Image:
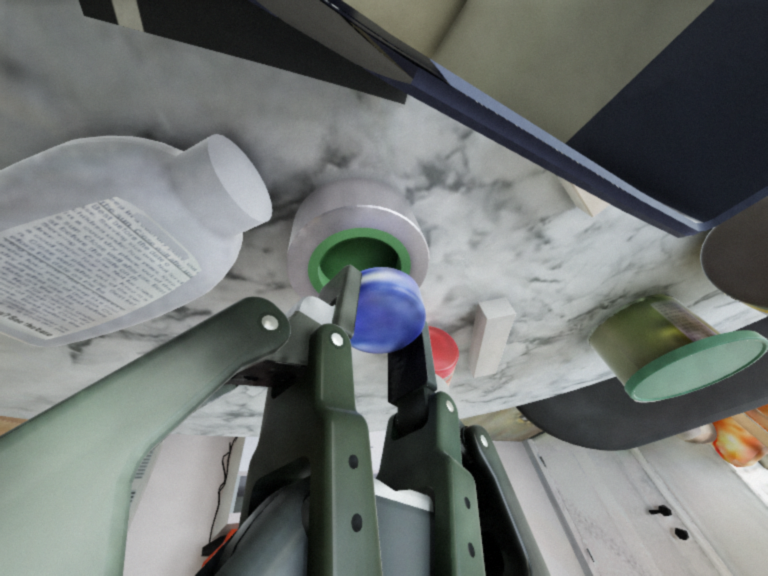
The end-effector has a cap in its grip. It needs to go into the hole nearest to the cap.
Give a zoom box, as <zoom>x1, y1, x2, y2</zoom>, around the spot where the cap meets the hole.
<zoom>280, 180, 470, 370</zoom>
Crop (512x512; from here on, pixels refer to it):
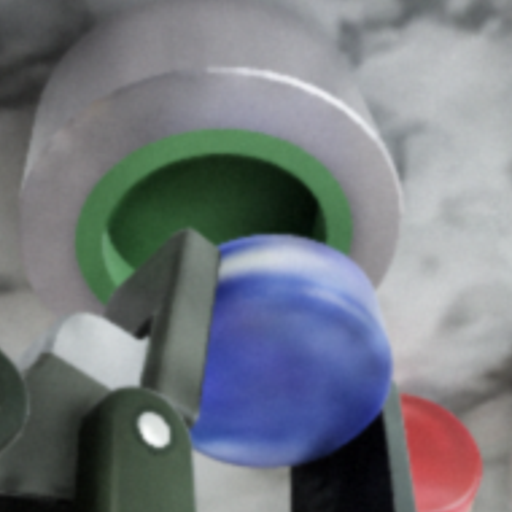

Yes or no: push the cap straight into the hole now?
No. Tilt the cap's back end 4° right and 9° farther from the camera, pivoting on its leading end. Shift the cap 7.0 mm left and 3.4 mm closer to the camera. Then slide it straight in.

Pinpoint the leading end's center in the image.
[269, 328]

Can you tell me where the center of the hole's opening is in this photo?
[217, 248]

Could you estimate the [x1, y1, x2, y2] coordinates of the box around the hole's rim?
[103, 153, 327, 325]

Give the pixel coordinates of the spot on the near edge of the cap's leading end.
[257, 231]

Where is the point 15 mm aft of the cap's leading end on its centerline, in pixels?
[274, 385]

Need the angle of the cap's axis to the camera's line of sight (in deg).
37°

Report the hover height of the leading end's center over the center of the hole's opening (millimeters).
19.7 mm

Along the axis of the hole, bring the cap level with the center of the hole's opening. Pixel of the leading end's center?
[255, 255]

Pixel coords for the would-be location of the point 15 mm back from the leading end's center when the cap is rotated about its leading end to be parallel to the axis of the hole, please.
[281, 395]
